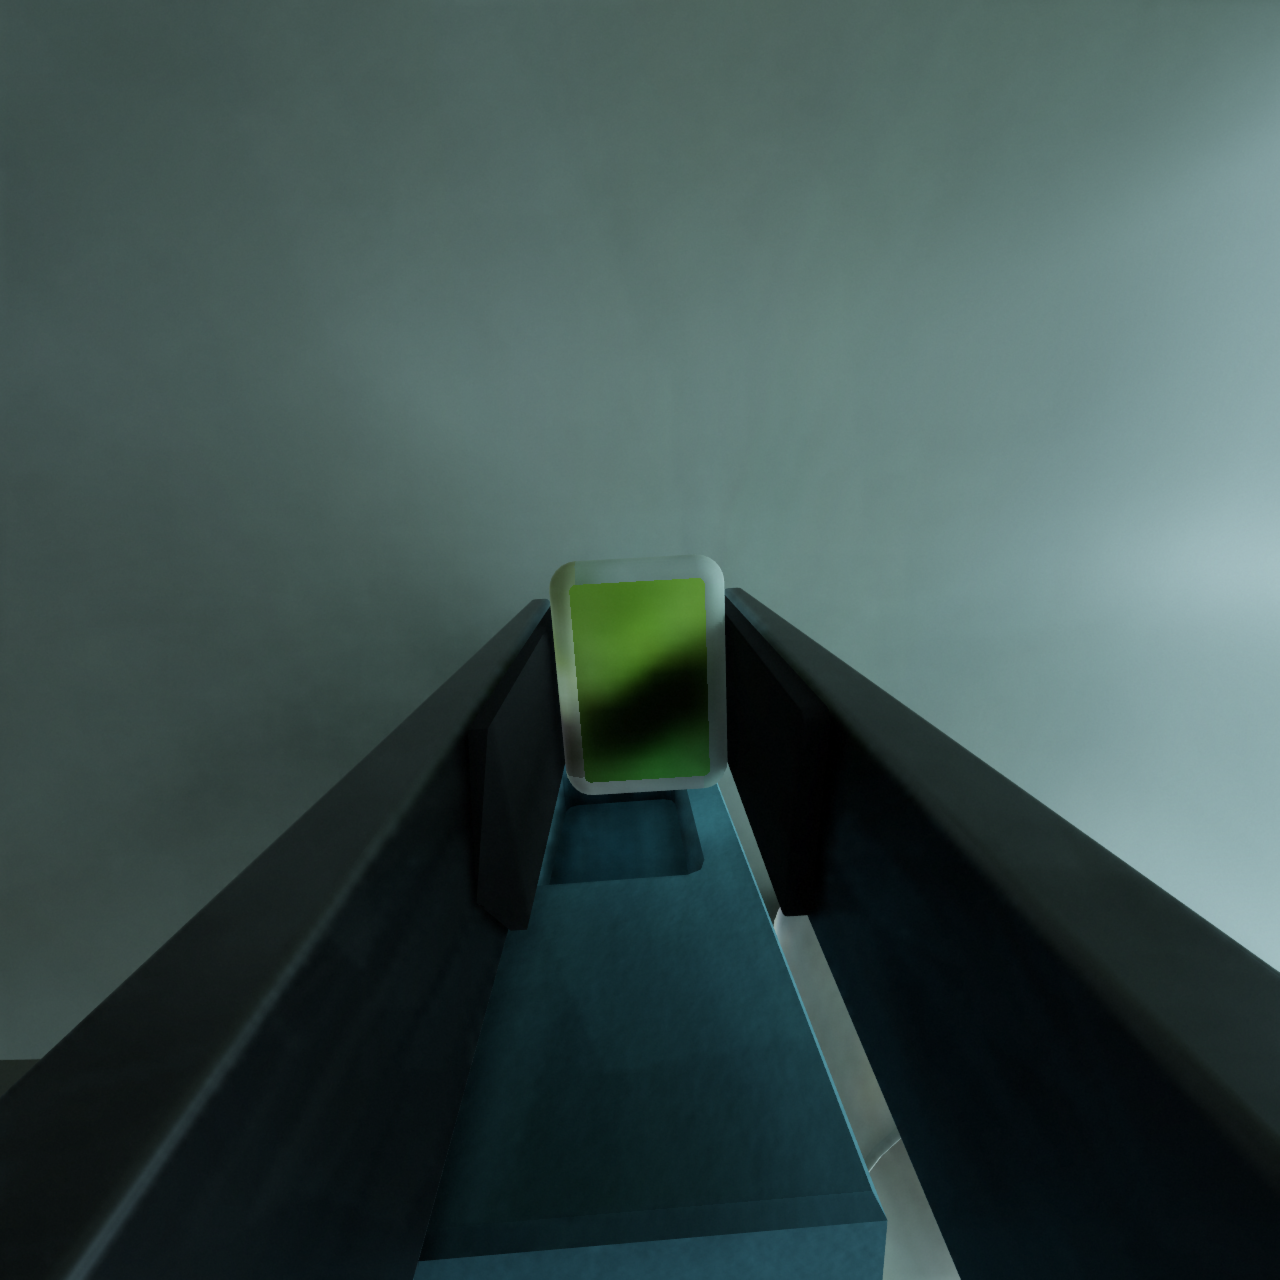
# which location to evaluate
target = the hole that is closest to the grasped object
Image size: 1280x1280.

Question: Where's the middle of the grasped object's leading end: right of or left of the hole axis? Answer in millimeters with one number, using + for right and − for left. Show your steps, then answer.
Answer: Leading end at [644, 734], hole at [611, 781]
Gap along the axis ≈ 9.8 mm
Pushed straight in, it lands at [646, 769]
Its miss has a component of 35.3 px right
Scale that way ≈ 4.0 px/mm
Offset = 35.3 / 4.0 = 8.8 mm
Answer: 8.8
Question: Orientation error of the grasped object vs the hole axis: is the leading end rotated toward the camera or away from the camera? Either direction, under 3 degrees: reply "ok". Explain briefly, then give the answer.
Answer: If it were straight, the grasped object would be seen about 66° from end-on
It's seen about 67° from end-on
Its back end leans 67 - 66 = 1° away from the camera, so its leading end points toward the camera
Answer: ok
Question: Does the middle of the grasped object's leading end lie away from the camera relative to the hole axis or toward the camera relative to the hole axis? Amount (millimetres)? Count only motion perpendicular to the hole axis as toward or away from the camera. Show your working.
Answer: Leading end at [644, 734], hole at [611, 781]
Gap along the axis ≈ 9.8 mm
Pushed straight in, it lands at [646, 769]
Its miss has a component of 9.1 px away from the camera
Scale that way ≈ 2.05 px/mm
Offset = 9.1 / 2.05 = 4.4 mm
Answer: Away, 4.4 mm
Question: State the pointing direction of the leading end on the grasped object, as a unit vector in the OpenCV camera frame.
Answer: [0.06, 0.98, 0.18]
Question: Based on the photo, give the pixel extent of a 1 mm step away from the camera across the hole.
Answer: 2.1
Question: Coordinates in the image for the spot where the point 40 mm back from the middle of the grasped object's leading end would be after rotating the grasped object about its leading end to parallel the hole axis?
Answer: [634, 573]
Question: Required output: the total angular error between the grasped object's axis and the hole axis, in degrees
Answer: 1 degree
